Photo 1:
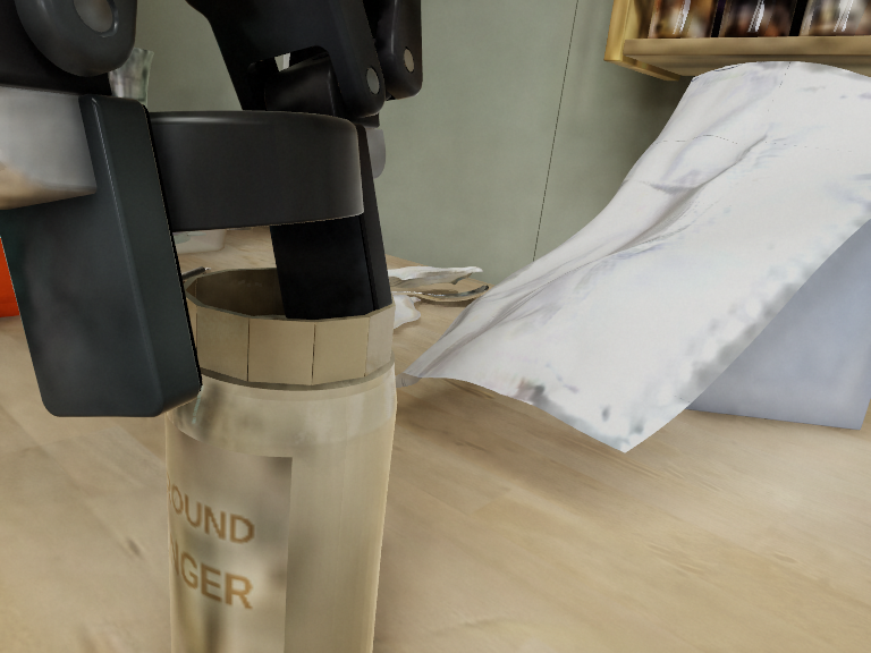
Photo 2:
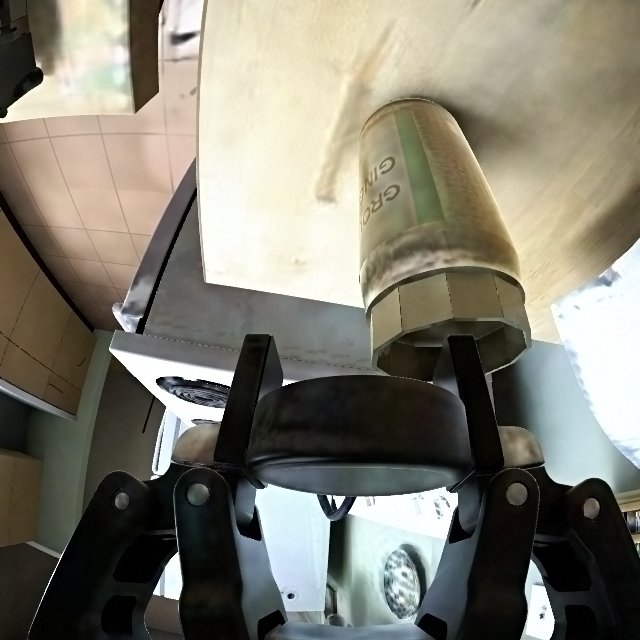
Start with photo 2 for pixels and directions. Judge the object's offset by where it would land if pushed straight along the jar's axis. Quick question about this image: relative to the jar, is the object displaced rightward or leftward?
It's displaced leftward.
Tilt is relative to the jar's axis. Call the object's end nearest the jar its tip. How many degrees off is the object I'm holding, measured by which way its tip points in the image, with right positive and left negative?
-2°
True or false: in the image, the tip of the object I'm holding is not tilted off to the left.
False
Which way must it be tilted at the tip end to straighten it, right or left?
right
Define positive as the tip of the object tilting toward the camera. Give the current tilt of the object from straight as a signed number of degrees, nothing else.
-11
